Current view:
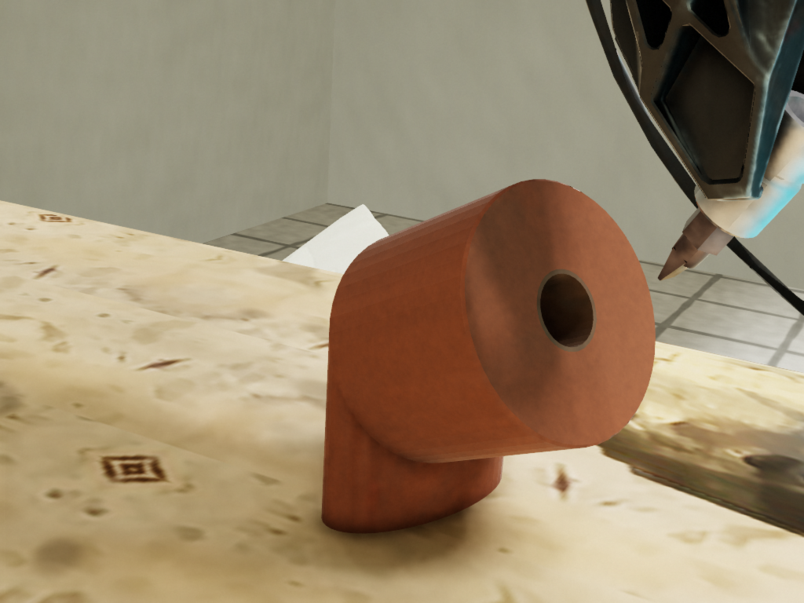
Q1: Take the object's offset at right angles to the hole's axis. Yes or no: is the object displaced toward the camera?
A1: Yes
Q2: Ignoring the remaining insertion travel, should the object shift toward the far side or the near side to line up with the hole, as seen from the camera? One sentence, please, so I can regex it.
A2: It should shift toward the far side.
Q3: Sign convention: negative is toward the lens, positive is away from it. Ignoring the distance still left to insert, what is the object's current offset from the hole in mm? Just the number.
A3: -1.1
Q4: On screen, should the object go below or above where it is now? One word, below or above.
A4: below
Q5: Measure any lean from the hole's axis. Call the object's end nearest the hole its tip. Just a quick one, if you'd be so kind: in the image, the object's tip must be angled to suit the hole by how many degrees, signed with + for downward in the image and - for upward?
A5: -29°
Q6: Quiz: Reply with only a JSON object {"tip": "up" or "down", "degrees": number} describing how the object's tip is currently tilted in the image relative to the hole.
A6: {"tip": "down", "degrees": 29}
